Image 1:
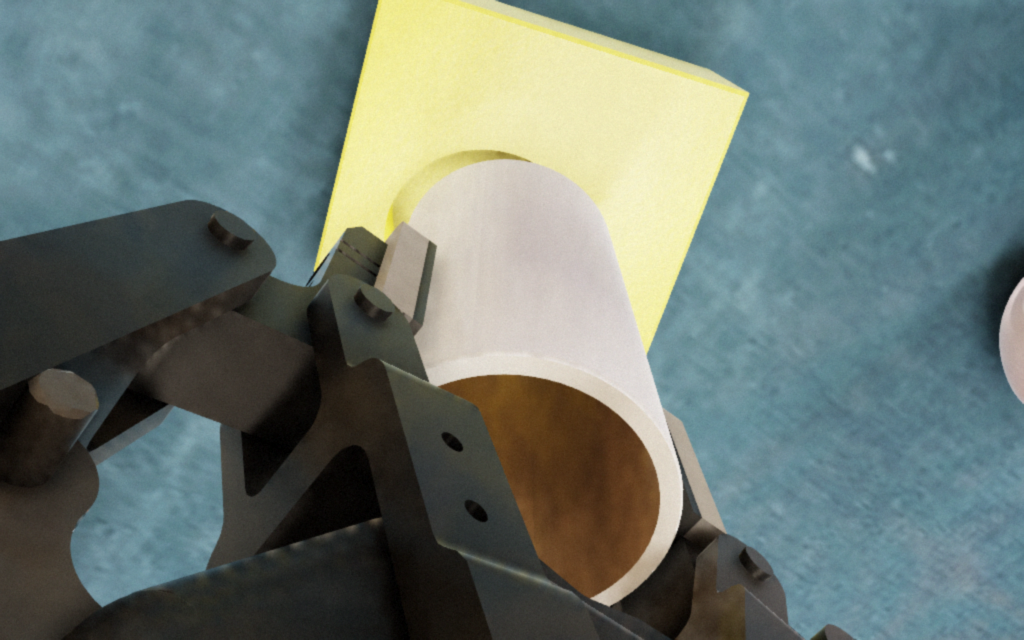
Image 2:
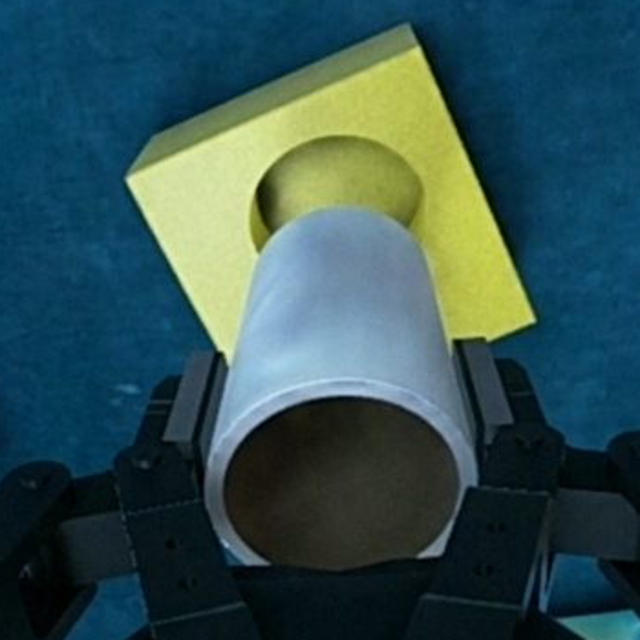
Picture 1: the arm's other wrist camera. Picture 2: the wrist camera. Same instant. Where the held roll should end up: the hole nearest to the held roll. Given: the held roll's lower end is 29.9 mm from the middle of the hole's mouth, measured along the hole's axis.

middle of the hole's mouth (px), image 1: (485, 245)
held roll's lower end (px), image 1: (508, 256)
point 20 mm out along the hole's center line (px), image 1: (485, 270)
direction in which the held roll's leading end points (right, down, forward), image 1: [0.00, -0.41, 0.91]
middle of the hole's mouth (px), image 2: (338, 218)
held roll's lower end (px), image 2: (340, 288)
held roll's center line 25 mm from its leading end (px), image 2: (340, 327)
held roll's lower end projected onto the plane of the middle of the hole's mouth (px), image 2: (340, 246)
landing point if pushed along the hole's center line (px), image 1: (505, 219)
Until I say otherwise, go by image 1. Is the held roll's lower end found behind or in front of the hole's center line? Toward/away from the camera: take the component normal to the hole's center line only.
in front
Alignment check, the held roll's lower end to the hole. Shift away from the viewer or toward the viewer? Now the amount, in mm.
6.6 mm away
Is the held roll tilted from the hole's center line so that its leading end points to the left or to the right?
right
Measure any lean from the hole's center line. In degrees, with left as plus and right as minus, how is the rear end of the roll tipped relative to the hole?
+2°
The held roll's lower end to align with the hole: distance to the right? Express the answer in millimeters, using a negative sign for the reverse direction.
-5.6
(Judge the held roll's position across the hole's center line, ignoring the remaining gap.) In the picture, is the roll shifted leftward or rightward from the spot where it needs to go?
It's shifted rightward.
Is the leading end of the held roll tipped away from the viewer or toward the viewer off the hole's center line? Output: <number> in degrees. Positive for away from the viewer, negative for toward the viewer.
-2
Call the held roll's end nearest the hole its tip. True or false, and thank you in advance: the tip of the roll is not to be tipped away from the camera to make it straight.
False
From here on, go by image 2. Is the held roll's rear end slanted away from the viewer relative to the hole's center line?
no
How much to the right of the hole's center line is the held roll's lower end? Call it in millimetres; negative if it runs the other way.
+0.5
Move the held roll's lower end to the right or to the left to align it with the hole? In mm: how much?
0.5 mm left
